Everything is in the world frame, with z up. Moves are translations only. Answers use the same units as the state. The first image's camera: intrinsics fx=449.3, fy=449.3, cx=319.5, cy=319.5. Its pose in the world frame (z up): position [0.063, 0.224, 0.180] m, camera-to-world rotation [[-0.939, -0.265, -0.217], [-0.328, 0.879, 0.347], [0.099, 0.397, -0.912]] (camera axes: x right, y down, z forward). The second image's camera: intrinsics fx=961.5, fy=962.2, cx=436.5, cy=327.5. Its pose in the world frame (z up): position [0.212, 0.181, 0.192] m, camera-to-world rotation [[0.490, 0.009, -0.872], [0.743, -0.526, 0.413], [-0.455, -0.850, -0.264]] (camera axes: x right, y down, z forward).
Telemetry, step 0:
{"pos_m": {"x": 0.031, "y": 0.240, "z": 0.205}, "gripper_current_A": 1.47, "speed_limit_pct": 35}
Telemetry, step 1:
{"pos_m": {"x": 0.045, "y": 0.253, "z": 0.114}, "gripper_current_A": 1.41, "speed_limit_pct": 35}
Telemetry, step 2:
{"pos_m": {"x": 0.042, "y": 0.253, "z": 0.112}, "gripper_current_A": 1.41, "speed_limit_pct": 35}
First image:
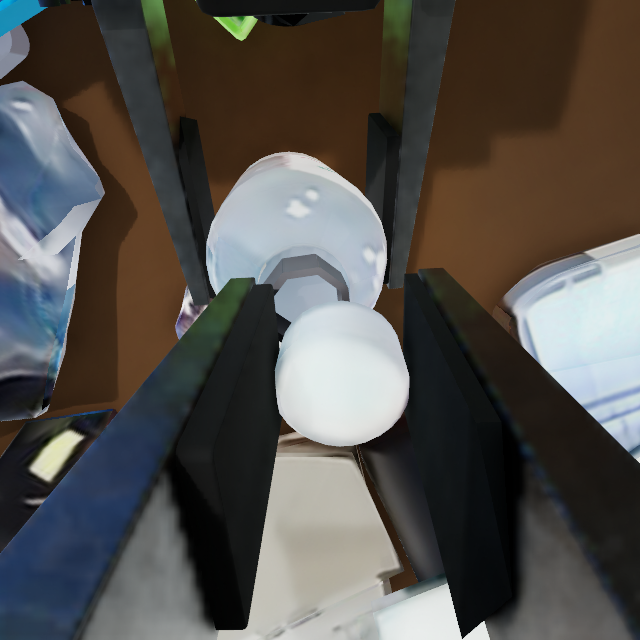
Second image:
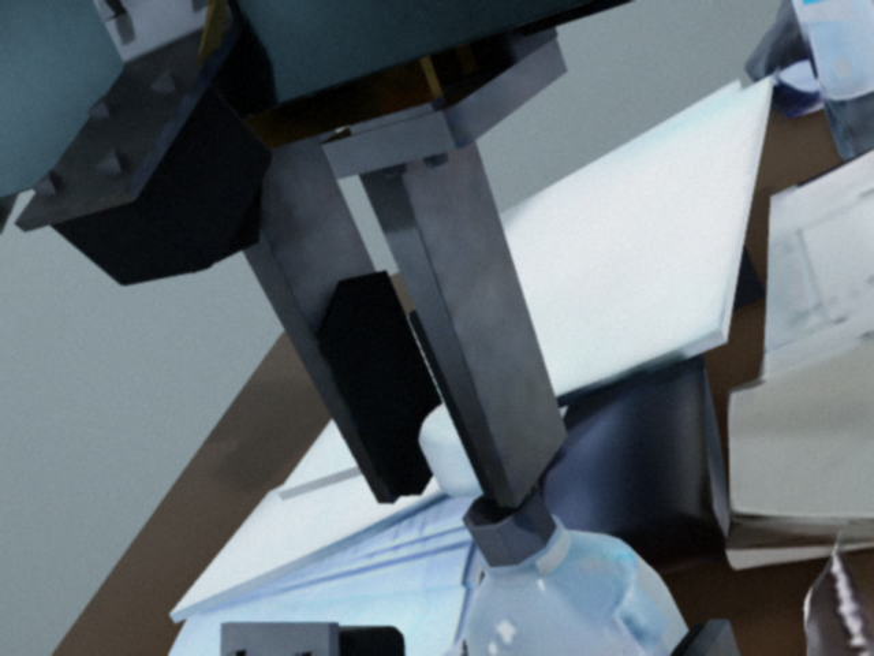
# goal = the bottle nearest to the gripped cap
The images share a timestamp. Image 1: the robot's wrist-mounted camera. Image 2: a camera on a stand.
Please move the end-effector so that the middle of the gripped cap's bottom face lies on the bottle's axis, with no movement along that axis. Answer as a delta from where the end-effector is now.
{"x": 0.008, "y": -0.005, "z": 0.000}

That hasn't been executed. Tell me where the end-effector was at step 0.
{"x": 0.031, "y": 0.240, "z": 0.205}
